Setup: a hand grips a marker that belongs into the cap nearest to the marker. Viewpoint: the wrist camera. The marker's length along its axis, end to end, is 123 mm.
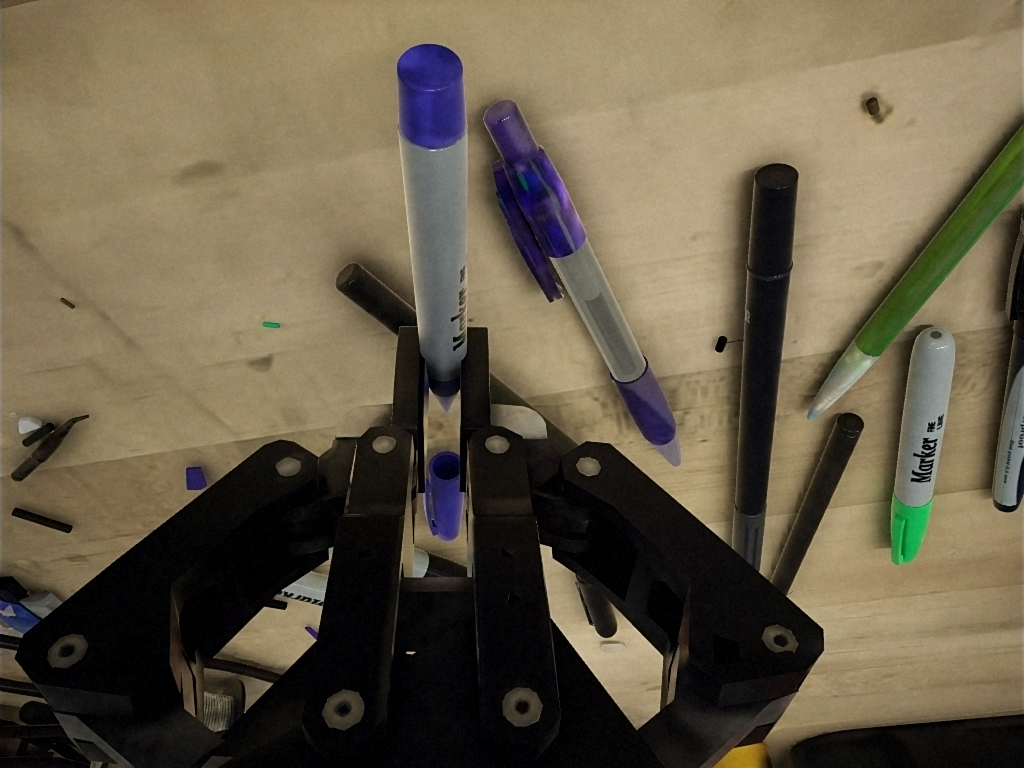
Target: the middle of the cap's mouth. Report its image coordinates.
[446, 467]
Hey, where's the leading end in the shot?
[446, 411]
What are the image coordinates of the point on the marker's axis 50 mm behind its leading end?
[442, 325]
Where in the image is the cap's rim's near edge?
[447, 479]
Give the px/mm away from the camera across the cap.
2.7
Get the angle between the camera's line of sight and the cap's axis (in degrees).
29 degrees
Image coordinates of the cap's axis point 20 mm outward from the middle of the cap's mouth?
[446, 434]
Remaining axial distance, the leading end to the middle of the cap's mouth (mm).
35 mm
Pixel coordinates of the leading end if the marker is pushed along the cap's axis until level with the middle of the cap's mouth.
[447, 472]
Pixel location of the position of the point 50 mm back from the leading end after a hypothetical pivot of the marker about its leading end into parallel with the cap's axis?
[444, 293]
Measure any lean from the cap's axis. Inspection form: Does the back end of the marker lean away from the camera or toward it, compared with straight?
The back end leans 10° toward the camera.
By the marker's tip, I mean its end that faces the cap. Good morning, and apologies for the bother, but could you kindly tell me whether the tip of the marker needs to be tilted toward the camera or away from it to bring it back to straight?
Toward
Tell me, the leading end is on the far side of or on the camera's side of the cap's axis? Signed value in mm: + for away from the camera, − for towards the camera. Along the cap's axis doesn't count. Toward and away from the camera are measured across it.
-2
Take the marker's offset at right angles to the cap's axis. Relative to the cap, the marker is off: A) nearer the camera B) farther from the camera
A
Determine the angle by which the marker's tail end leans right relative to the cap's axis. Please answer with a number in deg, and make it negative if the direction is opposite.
-1
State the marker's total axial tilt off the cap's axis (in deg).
10 degrees
